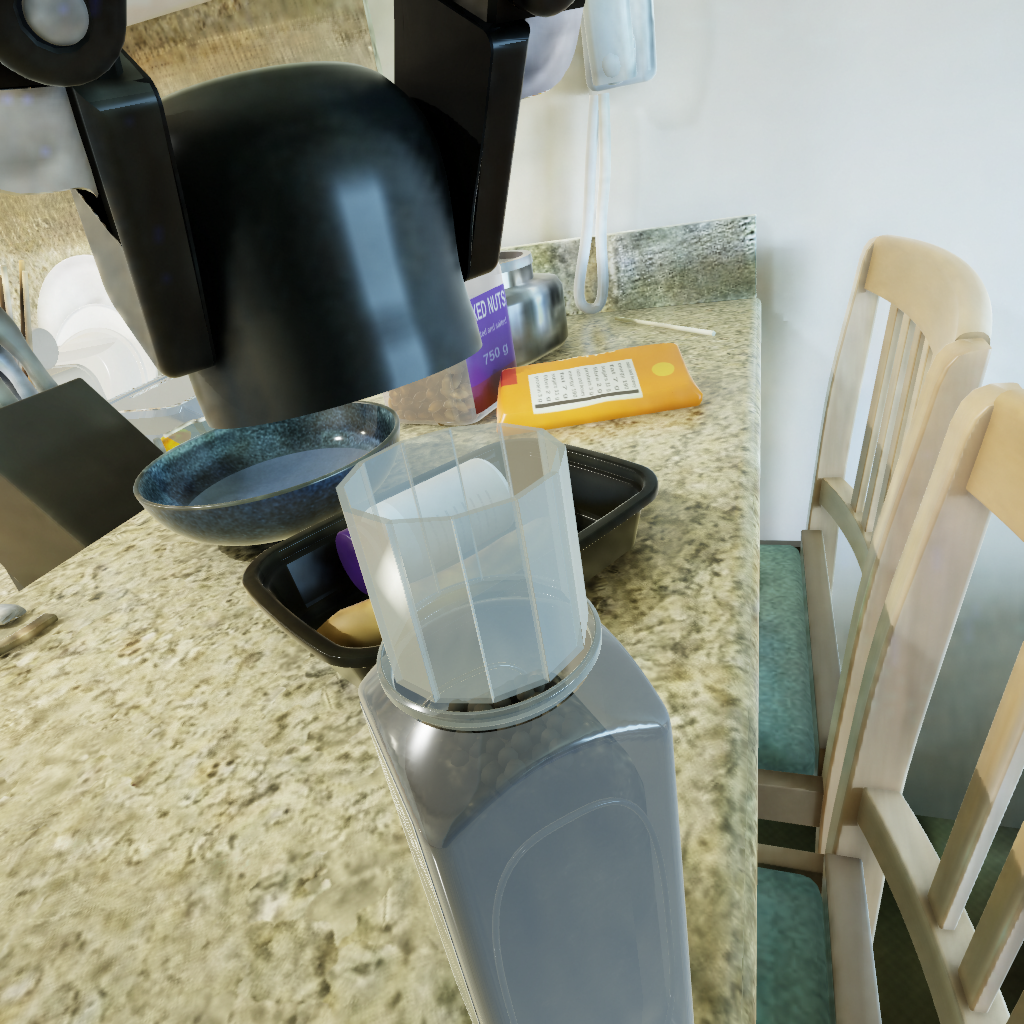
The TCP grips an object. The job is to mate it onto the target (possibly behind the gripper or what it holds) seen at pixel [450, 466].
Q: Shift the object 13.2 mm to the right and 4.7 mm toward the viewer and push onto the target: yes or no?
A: No. Swing the object's top 3.6° to the right and 6.3° toward the viewer, pivoting on its bottom. Then make that move, and guide it straight on.

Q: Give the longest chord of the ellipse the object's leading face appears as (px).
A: 285 px

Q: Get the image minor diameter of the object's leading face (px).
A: 38 px

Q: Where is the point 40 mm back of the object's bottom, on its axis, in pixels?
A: (258, 114)

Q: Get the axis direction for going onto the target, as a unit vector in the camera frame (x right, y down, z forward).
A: [0.16, 0.88, 0.45]

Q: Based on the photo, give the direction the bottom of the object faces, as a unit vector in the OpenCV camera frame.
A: [0.24, 0.90, 0.36]

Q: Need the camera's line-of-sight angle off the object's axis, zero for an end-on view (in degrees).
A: 82.6°

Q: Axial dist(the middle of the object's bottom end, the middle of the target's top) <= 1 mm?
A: No

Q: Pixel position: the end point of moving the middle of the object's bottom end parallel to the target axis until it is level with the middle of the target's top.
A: (374, 474)

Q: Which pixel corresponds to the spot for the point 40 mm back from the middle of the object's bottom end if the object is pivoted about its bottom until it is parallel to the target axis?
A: (272, 106)
